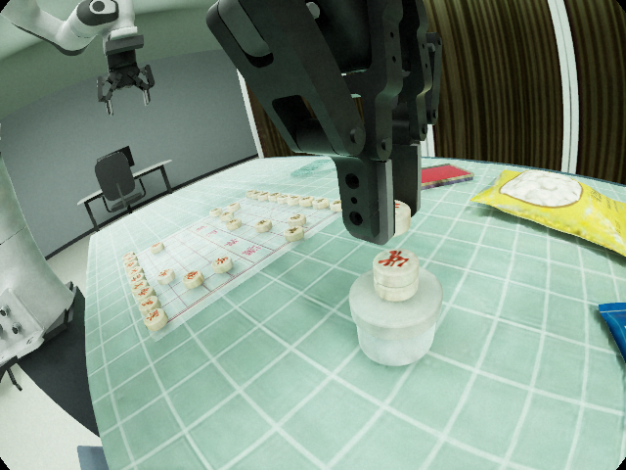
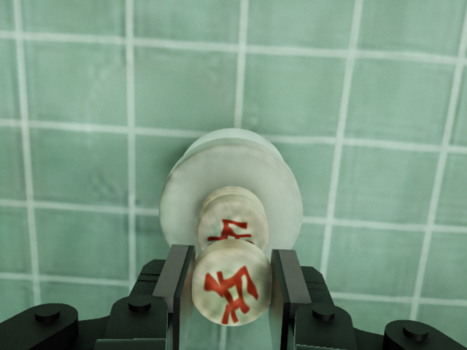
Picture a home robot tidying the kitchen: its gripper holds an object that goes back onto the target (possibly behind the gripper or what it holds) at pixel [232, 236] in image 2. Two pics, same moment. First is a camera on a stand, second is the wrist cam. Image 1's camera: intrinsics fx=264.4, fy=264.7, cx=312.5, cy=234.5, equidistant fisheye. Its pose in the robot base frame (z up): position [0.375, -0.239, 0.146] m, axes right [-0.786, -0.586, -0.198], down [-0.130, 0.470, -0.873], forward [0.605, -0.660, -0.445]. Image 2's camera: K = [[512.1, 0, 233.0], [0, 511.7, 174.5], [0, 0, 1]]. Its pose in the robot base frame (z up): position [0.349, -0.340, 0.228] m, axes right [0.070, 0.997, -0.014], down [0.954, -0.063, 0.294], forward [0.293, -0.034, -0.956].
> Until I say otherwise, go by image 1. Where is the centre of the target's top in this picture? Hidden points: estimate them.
(395, 259)
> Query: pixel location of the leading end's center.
(385, 226)
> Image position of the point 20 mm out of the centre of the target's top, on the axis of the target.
(393, 226)
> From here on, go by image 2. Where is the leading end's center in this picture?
(232, 274)
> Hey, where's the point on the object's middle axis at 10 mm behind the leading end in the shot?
(231, 289)
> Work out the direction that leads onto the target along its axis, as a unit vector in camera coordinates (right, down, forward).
[0.01, -0.29, 0.96]
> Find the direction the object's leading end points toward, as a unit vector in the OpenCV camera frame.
[0.01, -0.24, 0.97]
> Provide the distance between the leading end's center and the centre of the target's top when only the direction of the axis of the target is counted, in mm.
19.1 mm
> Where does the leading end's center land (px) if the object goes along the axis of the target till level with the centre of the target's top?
(233, 248)
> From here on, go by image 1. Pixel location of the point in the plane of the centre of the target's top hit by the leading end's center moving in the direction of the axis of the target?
(388, 258)
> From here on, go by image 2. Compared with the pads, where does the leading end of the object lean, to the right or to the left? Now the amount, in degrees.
0.0°
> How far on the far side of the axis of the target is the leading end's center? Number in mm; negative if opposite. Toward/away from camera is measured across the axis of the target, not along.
4.5
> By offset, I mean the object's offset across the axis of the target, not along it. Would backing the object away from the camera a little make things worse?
Yes
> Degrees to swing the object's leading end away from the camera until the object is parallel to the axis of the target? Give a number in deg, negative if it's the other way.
-3.2
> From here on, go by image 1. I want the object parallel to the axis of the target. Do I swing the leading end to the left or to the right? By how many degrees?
right, 2.8°
